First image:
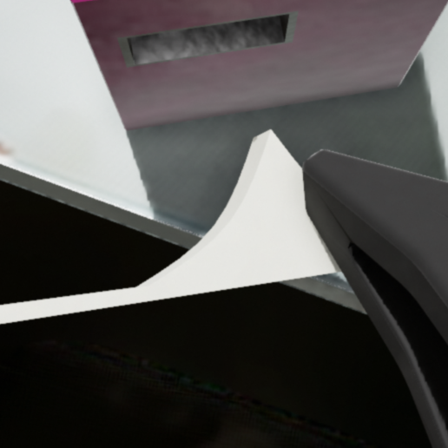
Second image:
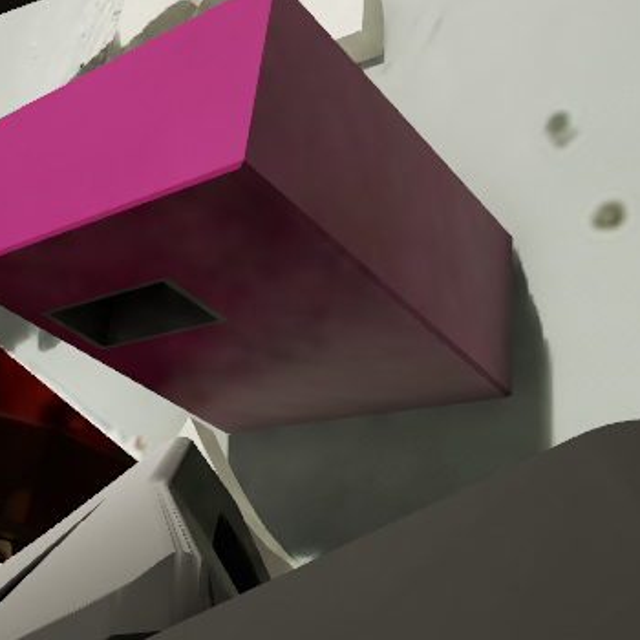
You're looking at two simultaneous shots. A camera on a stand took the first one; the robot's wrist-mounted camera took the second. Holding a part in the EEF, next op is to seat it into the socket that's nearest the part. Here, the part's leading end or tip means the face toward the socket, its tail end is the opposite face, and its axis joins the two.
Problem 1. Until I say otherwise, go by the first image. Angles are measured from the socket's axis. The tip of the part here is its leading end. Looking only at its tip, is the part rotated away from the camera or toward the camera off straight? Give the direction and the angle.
Toward the camera, 6.5°
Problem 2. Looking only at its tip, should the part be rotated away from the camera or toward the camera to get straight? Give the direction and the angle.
Away from the camera, 6.5°
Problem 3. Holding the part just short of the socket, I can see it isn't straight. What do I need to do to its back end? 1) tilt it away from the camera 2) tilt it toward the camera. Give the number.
2
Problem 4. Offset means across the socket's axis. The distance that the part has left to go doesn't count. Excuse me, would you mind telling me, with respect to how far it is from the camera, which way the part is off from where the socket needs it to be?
Too far from the camera
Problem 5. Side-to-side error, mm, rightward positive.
6.0 mm
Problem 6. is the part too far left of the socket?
no
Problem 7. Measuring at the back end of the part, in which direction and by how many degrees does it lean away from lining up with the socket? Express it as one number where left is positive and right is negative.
+2.6°
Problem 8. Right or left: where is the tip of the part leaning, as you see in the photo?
right
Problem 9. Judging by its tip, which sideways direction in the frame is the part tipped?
Right
